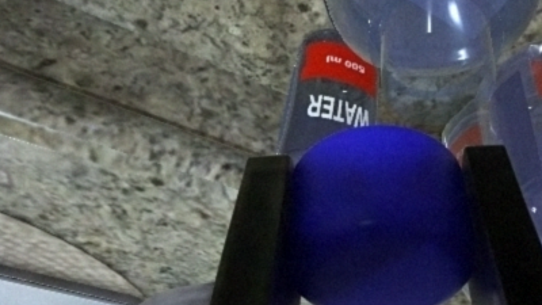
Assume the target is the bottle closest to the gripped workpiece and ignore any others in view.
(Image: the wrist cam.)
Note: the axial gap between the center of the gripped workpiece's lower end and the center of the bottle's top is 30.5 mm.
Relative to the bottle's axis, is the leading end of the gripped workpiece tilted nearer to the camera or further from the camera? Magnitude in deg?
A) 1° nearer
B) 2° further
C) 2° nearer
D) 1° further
B

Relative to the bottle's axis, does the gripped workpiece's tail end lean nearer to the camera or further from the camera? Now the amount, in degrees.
Nearer, 2°

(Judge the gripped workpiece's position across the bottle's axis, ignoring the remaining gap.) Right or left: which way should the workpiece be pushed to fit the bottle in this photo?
It should be pushed to the right.

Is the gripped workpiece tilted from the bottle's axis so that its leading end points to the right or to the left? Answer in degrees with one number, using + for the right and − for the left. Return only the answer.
-4

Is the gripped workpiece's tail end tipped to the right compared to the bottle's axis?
Yes

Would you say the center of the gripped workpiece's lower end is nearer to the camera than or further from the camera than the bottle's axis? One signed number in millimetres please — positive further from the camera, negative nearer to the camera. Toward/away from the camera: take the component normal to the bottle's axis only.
-0.5

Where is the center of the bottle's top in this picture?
[437, 82]

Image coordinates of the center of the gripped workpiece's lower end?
[377, 188]

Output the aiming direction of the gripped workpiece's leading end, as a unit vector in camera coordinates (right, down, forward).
[-0.07, -0.74, 0.67]

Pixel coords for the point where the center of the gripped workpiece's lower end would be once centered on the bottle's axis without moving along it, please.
[444, 189]

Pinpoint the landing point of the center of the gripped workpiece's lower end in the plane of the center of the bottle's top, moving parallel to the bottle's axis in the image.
[381, 81]

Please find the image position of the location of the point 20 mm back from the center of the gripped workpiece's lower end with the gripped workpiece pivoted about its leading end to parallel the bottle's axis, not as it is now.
[373, 287]

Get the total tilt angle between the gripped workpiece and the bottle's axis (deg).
5°
